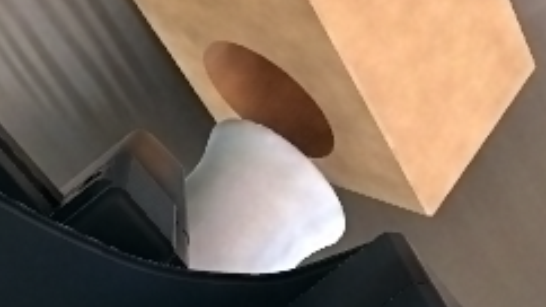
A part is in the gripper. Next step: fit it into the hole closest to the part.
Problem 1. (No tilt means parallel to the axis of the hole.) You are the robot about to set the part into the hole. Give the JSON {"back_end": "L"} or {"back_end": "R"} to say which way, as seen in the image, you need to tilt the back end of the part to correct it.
{"back_end": "R"}
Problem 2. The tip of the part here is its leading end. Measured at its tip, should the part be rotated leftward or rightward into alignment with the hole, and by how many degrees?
Leftward, 3°
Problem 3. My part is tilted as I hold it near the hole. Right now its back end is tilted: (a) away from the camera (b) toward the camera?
b
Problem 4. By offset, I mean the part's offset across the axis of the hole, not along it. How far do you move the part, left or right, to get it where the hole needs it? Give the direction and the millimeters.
10.6 mm left
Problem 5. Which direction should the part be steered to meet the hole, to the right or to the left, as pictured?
It should be steered to the left.
